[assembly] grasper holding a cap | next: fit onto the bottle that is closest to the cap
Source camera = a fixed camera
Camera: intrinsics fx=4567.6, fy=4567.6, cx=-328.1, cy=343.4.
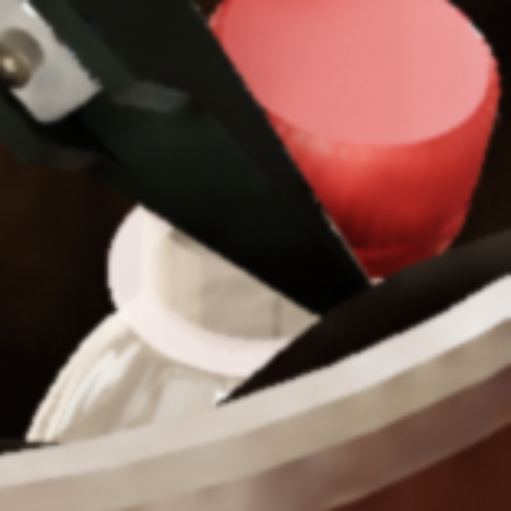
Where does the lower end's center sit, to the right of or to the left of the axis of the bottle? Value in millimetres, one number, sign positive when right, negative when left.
6.1

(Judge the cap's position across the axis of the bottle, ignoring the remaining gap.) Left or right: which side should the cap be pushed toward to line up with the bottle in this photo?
left

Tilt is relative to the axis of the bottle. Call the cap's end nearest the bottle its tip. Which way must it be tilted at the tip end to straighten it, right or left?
right

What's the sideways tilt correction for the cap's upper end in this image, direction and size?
Left, 9.3°

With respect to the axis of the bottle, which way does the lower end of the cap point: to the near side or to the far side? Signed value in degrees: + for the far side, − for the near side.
1.9

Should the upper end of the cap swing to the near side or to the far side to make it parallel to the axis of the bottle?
far side

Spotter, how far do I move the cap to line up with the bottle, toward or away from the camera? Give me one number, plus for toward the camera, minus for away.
-5.8 mm

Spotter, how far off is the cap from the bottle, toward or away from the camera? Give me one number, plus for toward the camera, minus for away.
+5.8 mm

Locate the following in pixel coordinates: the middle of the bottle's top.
[260, 263]

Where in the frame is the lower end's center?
[321, 176]

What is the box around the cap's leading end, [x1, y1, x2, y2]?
[175, 76, 468, 281]

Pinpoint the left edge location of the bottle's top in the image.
[108, 259]

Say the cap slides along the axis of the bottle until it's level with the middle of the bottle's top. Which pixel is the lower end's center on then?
[317, 302]
